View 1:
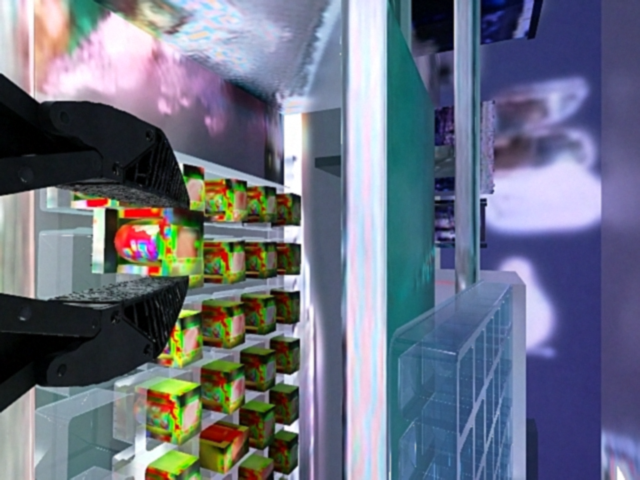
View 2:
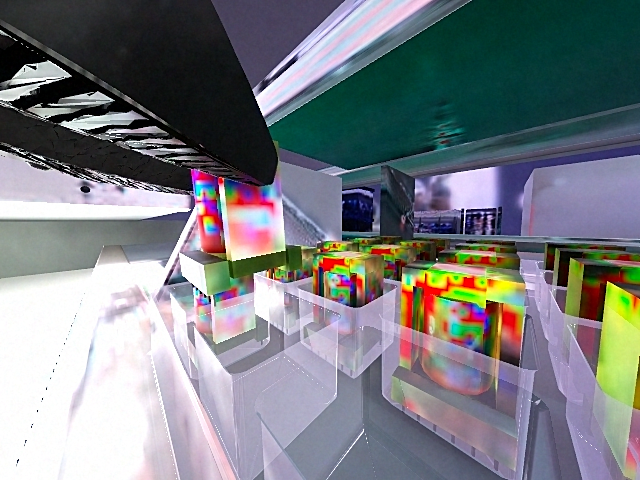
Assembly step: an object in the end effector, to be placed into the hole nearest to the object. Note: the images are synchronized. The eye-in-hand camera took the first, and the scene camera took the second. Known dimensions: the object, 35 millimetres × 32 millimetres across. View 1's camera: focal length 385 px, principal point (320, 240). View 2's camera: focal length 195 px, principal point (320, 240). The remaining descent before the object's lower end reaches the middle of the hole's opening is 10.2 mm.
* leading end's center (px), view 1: (118, 241)
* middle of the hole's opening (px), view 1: (108, 265)
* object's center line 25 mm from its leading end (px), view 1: (150, 241)
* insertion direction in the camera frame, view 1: [-0.91, 0.00, 0.40]
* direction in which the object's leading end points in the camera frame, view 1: [-0.89, -0.01, 0.46]
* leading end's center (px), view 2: (244, 283)
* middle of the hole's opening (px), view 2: (266, 316)
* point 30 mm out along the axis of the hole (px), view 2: (264, 235)
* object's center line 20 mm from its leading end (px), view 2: (239, 234)
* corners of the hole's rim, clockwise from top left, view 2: (188, 317), (281, 290), (344, 316), (232, 378)
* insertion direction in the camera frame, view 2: [0.01, 1.00, 0.08]
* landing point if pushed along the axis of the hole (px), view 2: (245, 307)
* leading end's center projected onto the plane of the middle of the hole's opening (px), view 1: (105, 241)
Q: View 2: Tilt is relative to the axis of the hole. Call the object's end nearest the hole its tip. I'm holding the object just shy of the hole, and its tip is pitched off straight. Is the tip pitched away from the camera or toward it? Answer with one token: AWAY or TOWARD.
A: AWAY
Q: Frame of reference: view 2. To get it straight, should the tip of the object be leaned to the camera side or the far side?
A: Lean it 2° to the camera side.
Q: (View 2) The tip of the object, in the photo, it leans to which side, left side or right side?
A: right
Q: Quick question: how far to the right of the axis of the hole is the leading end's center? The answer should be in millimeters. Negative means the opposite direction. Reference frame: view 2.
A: -7.6
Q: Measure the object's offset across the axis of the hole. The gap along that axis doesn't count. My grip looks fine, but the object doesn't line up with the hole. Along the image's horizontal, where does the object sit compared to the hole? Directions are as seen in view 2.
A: To the left of it.
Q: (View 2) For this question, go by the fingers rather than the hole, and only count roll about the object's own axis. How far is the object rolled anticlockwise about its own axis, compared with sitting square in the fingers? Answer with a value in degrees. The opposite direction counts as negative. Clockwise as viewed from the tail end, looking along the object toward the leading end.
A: -1
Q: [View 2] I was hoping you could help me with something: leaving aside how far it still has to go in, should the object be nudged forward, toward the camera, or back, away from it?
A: forward
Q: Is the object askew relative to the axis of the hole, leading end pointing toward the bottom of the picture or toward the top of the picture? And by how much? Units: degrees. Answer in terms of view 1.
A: 1° up
